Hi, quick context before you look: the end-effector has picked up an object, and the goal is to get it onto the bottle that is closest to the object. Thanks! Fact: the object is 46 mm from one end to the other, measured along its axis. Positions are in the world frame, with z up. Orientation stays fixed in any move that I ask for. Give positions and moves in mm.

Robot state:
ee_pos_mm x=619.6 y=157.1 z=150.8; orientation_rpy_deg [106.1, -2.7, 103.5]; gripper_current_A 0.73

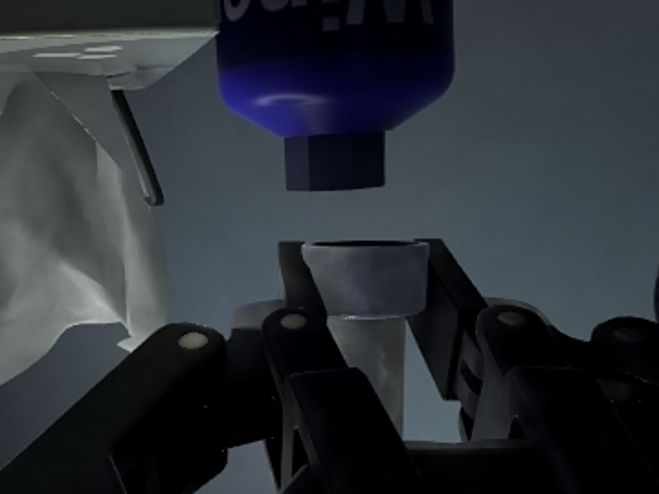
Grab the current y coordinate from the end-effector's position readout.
157.1 mm
